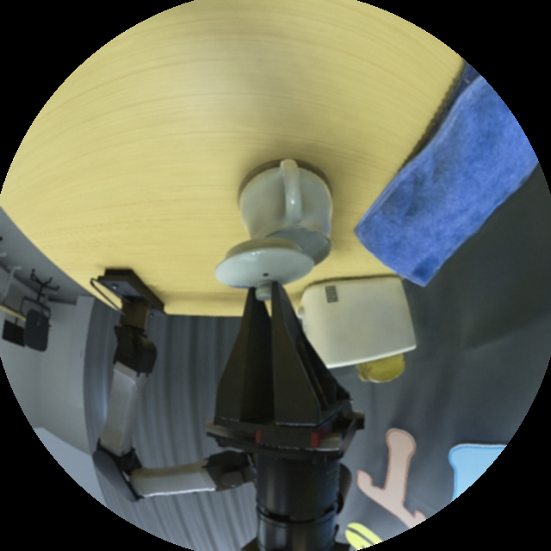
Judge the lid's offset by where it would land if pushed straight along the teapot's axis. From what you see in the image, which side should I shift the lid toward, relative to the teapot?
The right

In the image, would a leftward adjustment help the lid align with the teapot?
No

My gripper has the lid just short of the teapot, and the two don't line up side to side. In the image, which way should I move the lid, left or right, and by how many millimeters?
Right, 21.1 mm

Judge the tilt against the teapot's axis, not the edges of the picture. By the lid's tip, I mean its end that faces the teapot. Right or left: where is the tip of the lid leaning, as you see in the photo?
left

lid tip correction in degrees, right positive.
2

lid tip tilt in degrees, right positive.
-2

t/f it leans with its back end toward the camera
false

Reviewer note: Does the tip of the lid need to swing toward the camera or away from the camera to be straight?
The tip needs to swing 7° away from the camera.

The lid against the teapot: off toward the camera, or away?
toward the camera

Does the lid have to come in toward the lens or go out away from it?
out
